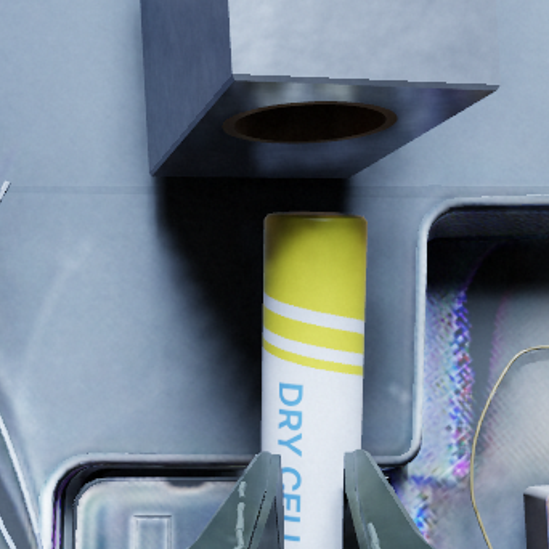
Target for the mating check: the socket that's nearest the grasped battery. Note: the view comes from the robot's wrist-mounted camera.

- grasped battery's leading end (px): (316, 212)
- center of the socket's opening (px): (310, 124)
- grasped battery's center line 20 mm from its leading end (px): (313, 358)
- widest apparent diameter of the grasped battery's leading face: 103 px
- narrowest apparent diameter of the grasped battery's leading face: 3 px
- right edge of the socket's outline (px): (386, 120)
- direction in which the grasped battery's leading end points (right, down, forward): [0.03, -0.99, -0.17]
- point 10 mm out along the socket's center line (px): (314, 201)
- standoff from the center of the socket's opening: 10.1 mm
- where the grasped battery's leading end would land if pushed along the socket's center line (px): (312, 138)
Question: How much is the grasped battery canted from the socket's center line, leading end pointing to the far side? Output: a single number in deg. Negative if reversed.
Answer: -11
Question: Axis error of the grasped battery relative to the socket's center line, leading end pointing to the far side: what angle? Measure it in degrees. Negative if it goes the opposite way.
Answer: -11
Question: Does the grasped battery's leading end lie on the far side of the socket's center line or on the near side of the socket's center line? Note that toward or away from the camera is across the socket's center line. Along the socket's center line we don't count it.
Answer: far side
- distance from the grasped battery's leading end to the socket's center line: 8.3 mm
